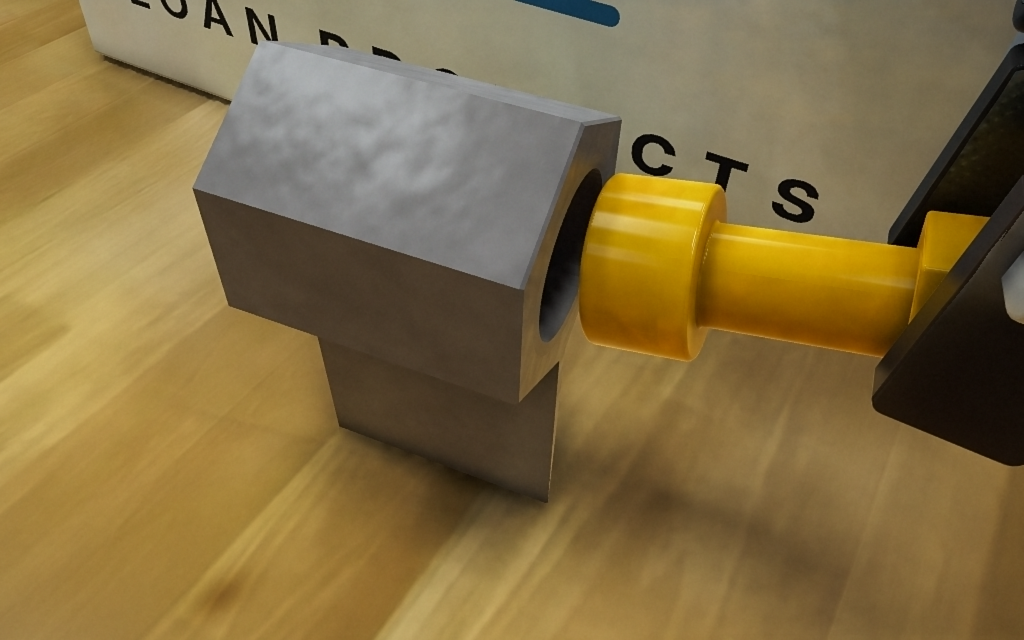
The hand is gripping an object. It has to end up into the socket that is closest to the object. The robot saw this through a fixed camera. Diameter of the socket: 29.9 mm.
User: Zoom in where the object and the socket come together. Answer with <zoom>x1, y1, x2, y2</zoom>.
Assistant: <zoom>394, 0, 1024, 630</zoom>
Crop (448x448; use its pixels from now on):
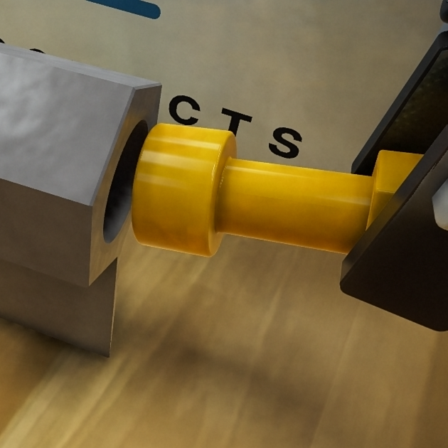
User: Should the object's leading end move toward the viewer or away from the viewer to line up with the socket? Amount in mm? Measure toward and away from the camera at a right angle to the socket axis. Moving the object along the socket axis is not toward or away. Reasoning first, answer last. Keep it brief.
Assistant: Leading end at x=150, y=184, socket at x=126, y=182
Gap along the axis ≈ 4.9 mm
Pushed straight in, it lands at x=131, y=178
Its miss has a component of 3.0 px away from the viewer
Scale that way ≈ 0.85 px/mm
Offset = 3.0 / 0.85 = 3.5 mm
Answer: Toward, 3.5 mm
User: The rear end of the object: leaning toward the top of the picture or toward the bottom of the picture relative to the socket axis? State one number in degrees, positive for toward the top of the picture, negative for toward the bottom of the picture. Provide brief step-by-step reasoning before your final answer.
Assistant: Leading end at x=150, y=184
30 mm back along its center line: x=281, y=204
If it were straight, that would be at x=277, y=221
The difference has a component of 17.6 px toward the top of the picture
At about 4.53 px/mm, that's 17.6 / 4.53 = 3.9 mm
Its rear end leans asin(3.9 / 30) = 7° that way, so its leading end points toward the bottom of the picture
Answer: 7
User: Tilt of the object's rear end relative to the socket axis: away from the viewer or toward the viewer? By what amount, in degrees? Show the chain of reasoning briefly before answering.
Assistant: If it were straight, the object would be seen about 80° from end-on
It's seen about 74° from end-on
Its rear end leans 80 - 74 = 6° toward the viewer, so its leading end points away from the viewer
Answer: Toward, 6°
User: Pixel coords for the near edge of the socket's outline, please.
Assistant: x=112, y=178
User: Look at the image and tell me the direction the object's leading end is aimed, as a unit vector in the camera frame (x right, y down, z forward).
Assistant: [-0.92, -0.17, 0.36]
